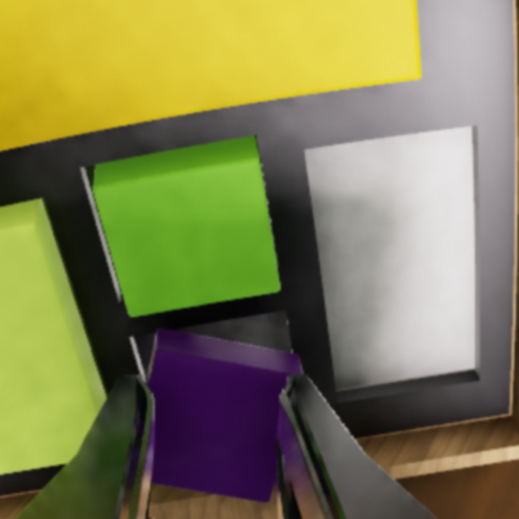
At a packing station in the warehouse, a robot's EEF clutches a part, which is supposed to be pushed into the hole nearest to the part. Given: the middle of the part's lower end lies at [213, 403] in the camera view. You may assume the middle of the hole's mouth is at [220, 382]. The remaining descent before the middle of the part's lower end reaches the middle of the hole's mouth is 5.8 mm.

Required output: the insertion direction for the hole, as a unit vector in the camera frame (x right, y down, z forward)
[-0.07, -0.72, 0.69]
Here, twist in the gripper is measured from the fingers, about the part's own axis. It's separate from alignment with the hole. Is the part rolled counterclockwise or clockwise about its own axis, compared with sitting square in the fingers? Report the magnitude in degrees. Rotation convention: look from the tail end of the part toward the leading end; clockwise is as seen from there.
clockwise, 10°
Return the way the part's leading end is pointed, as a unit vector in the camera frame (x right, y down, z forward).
[-0.04, -0.51, 0.86]
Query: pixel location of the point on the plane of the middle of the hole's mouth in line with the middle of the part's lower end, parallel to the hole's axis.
[212, 383]
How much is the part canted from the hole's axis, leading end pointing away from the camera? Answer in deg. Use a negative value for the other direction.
+15
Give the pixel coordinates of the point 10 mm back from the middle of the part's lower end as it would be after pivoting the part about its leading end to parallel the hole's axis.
[216, 439]
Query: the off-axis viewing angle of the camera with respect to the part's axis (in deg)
27°
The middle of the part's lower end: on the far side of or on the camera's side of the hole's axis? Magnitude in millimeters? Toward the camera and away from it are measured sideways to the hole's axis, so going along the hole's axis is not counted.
far side, 0.2 mm
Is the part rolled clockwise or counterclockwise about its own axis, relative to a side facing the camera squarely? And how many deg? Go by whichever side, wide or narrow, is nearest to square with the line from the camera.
clockwise, 15°
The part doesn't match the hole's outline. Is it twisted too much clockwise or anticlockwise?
clockwise
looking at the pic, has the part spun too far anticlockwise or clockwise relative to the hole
clockwise
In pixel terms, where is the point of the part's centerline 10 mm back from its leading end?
[215, 428]
